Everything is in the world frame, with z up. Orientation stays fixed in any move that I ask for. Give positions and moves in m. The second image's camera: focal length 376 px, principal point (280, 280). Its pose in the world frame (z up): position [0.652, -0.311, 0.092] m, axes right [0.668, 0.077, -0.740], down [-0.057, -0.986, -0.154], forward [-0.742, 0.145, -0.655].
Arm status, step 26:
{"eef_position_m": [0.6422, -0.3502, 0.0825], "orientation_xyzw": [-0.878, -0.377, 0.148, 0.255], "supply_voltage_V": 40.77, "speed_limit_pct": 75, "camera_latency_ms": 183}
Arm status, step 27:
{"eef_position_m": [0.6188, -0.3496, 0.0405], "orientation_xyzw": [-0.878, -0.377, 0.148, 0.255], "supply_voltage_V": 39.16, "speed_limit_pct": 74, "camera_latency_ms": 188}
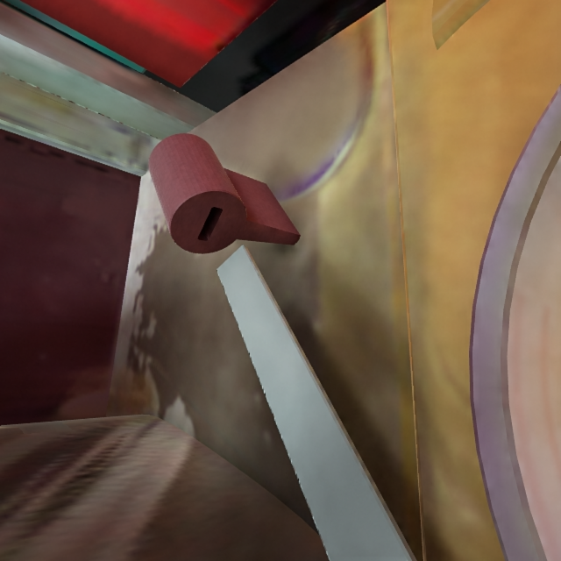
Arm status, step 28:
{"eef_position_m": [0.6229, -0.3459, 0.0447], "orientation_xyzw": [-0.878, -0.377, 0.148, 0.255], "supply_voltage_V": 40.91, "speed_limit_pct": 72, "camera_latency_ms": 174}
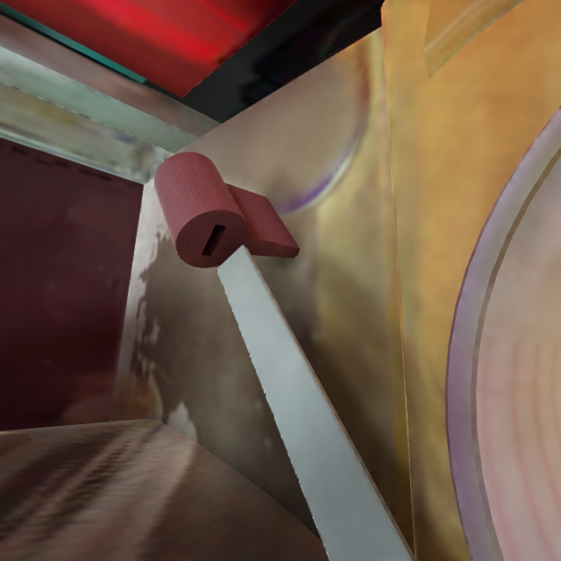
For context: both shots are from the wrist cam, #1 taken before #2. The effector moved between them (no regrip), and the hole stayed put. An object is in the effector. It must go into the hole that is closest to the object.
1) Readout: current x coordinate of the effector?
0.6229
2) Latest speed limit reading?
72%
